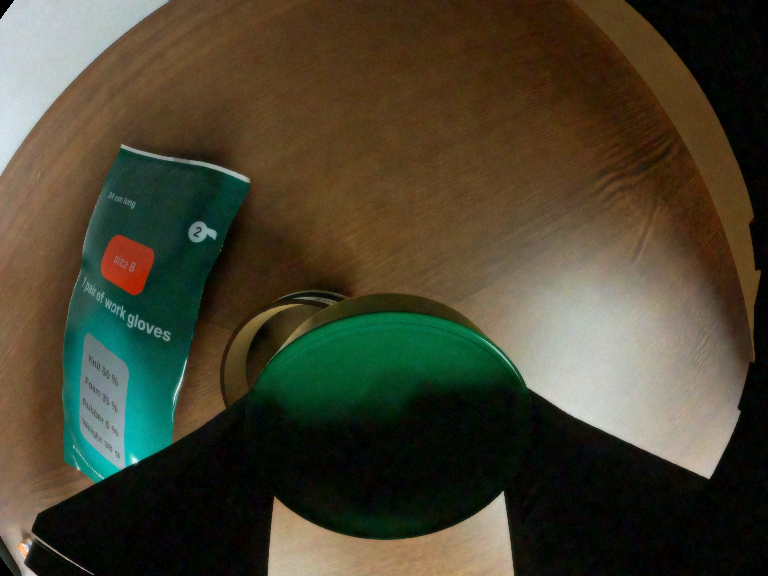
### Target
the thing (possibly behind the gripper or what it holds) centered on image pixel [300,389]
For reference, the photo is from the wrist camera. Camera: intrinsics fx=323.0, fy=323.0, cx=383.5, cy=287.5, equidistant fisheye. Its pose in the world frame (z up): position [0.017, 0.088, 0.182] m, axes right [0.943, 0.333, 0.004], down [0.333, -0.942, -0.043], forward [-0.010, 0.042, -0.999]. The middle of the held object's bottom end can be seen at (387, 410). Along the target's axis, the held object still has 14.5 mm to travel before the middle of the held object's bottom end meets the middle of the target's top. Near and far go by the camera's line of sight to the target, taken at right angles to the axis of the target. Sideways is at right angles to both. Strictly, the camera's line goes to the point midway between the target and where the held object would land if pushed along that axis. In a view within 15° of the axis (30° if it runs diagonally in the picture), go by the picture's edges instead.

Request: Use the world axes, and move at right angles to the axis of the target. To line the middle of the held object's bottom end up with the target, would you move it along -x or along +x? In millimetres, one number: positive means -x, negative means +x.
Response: 27
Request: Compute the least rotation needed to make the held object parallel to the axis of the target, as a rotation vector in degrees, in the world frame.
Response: [-12, -5, 0]
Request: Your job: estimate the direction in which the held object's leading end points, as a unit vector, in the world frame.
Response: [-0.09, 0.21, -0.97]
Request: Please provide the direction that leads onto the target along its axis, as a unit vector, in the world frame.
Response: [0.00, 0.00, -1.00]
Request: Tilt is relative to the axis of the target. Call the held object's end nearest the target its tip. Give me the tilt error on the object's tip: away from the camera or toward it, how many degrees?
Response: Toward the camera, 12°
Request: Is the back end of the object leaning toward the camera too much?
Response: No
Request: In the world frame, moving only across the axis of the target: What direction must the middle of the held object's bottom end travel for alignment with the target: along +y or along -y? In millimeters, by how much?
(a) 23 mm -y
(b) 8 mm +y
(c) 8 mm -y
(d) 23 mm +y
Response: c
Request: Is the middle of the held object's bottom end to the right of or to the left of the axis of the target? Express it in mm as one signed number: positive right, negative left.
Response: 26
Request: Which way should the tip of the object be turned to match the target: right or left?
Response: Right
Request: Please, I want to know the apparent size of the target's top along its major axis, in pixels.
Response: 179
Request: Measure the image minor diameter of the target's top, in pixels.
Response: 163
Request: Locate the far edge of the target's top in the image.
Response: (272, 460)
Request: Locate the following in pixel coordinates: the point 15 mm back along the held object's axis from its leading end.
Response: (389, 443)
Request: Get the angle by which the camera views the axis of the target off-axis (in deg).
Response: 21
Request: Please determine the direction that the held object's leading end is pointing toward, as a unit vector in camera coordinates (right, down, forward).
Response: [-0.02, -0.18, 0.98]
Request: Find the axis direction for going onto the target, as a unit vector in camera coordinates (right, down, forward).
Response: [0.00, 0.04, 1.00]
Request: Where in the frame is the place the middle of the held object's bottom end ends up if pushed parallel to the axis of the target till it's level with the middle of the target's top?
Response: (387, 395)
